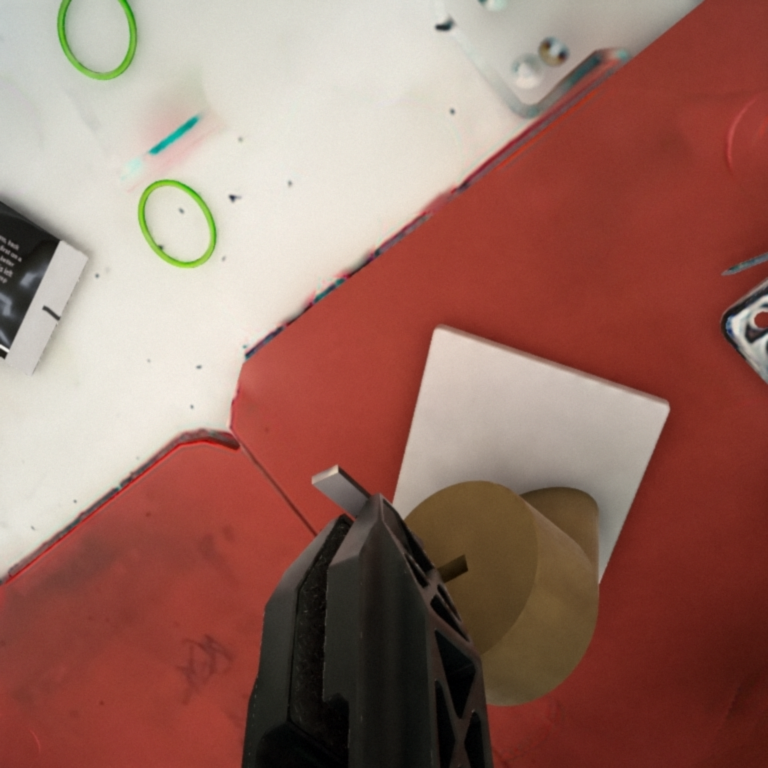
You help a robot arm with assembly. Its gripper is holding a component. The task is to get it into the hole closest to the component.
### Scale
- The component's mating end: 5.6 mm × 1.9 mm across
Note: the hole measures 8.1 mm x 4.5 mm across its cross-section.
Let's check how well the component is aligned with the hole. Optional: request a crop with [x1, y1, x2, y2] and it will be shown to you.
[290, 420, 510, 640]
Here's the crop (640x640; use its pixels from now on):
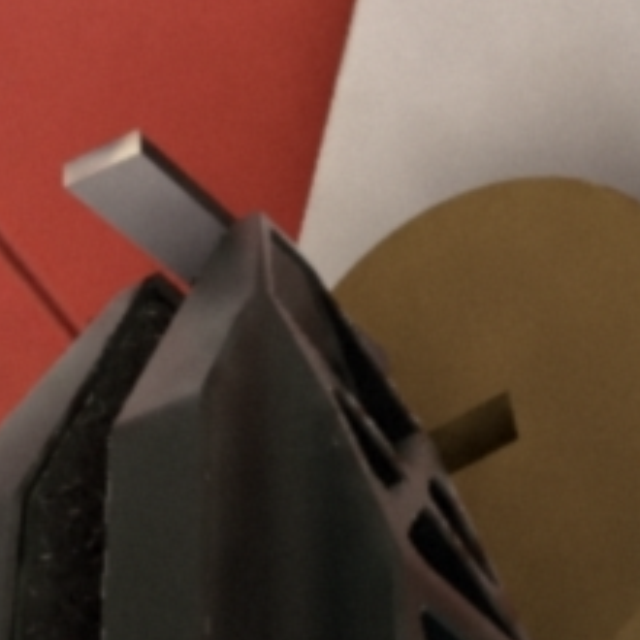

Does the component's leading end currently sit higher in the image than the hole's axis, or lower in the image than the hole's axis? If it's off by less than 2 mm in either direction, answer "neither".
neither

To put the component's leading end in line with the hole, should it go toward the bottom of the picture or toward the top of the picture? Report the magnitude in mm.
1 mm up

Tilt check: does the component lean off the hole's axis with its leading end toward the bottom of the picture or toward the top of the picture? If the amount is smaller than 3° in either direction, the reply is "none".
down

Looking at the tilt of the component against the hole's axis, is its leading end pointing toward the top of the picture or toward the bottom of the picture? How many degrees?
5° down

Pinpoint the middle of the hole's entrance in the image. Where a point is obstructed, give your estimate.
(469, 437)

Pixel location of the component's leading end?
(362, 375)

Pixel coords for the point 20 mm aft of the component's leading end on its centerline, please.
(203, 238)

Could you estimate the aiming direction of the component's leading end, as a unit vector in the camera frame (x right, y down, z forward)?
[0.56, 0.58, 0.59]

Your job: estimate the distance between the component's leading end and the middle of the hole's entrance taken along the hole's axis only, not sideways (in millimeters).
14

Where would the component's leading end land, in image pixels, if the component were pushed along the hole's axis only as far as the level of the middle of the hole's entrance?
(468, 444)
